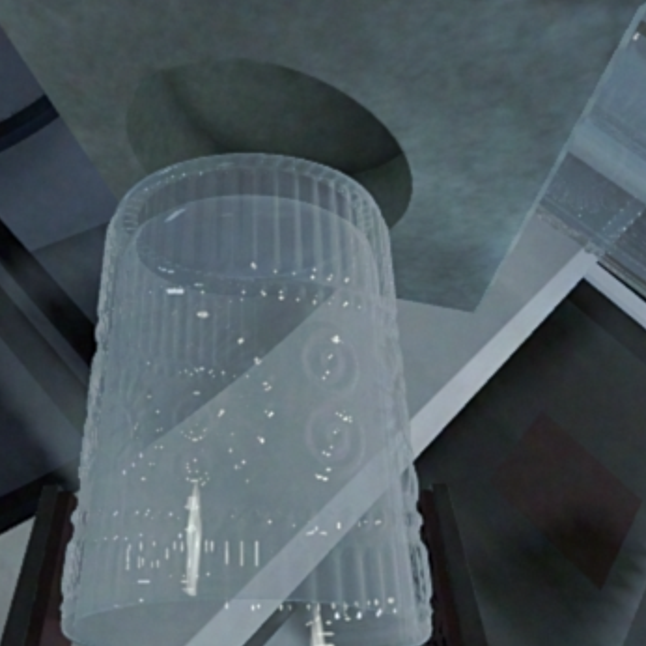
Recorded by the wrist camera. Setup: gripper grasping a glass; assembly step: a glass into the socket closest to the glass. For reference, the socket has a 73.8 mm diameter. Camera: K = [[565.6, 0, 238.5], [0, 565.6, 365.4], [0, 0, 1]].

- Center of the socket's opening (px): [264, 174]
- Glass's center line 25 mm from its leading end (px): [246, 318]
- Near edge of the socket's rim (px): [297, 70]
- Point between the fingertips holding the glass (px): [243, 505]
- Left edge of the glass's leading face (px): [115, 219]
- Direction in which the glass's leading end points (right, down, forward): [0.01, -0.97, 0.26]
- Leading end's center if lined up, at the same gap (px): [251, 215]
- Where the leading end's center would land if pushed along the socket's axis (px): [259, 189]

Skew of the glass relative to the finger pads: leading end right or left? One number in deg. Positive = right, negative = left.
1

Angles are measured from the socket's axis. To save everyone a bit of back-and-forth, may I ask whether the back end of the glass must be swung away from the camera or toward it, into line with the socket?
Away

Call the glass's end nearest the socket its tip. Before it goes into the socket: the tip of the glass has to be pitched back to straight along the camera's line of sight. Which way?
Toward the lens

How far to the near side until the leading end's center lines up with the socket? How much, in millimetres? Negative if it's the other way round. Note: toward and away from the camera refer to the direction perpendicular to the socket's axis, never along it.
8
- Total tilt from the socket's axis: 16°
